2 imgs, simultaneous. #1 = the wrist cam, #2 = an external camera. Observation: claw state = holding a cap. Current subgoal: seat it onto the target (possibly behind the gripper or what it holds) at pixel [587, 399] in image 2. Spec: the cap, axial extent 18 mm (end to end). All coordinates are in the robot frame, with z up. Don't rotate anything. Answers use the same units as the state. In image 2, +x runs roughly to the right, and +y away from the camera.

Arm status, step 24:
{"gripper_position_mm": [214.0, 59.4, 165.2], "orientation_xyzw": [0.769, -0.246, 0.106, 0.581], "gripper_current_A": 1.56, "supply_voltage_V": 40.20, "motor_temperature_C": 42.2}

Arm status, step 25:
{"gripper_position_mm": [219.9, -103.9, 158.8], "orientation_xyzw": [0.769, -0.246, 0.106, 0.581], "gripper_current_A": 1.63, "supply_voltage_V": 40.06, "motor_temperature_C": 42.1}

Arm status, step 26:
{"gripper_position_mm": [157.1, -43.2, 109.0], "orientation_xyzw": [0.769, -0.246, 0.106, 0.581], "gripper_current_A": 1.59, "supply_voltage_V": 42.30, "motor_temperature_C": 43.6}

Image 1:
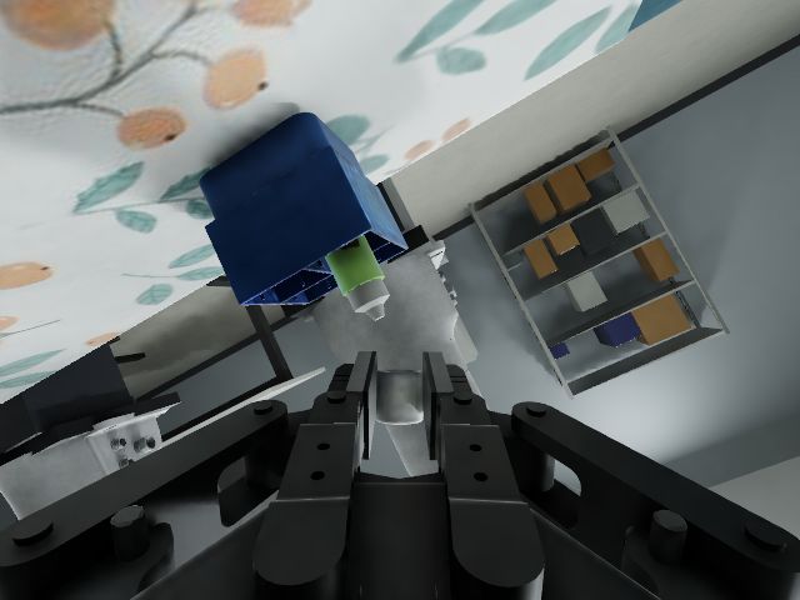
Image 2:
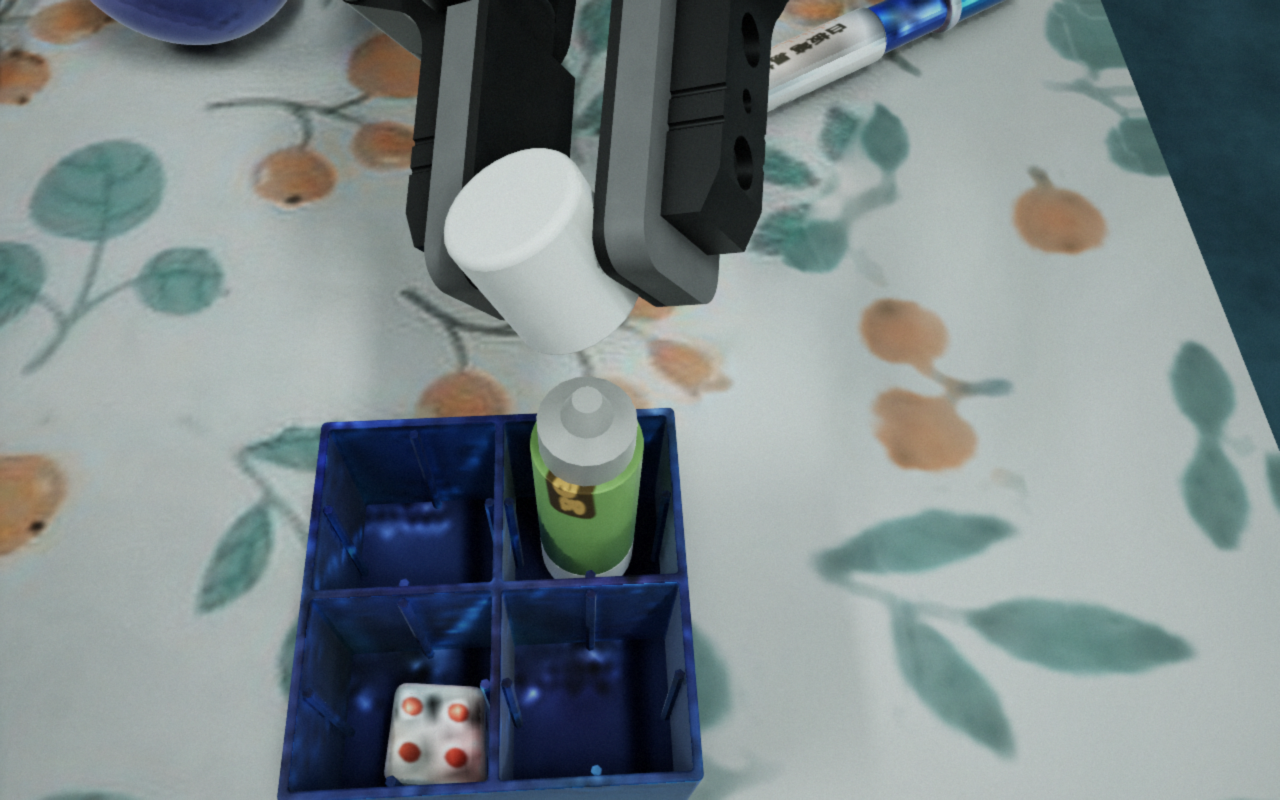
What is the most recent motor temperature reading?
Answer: 43.6 C

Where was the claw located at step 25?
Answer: [219.9, -103.9, 158.8]
